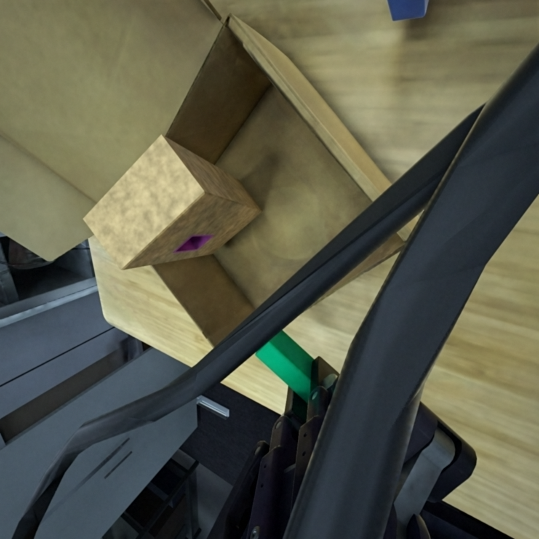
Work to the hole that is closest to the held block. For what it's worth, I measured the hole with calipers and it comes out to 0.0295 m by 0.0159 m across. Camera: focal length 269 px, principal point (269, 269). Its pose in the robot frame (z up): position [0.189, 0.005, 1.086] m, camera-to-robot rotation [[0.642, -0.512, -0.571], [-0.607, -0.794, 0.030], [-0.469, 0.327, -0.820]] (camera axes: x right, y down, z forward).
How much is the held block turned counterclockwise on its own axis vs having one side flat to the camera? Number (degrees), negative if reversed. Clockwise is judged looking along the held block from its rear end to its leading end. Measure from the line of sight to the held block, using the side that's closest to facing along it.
28
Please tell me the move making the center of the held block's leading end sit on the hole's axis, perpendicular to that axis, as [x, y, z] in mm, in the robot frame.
[3.6, 0.0, 3.2]
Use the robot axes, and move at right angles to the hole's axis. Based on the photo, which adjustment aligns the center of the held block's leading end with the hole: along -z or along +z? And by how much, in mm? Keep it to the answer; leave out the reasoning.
3 mm +z
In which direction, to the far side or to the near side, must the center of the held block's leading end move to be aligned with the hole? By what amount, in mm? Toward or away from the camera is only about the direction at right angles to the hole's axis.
Can't tell exactly from this view: probably between 12 mm to the near side and 0 mm. A closer look or another angle would help.
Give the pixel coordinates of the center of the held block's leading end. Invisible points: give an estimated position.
(265, 338)
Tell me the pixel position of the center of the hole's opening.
(194, 243)
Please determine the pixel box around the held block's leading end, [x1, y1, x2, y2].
[254, 323, 275, 355]
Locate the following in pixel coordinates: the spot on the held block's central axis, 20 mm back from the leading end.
(286, 357)
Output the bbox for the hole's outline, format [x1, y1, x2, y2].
[175, 235, 212, 251]
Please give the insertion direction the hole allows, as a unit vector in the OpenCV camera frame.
[-0.60, -0.80, 0.03]
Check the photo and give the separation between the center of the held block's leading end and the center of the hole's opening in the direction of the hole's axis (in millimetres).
83
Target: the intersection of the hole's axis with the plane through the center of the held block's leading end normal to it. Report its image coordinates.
(266, 339)
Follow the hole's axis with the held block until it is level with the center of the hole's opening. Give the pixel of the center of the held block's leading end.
(195, 245)
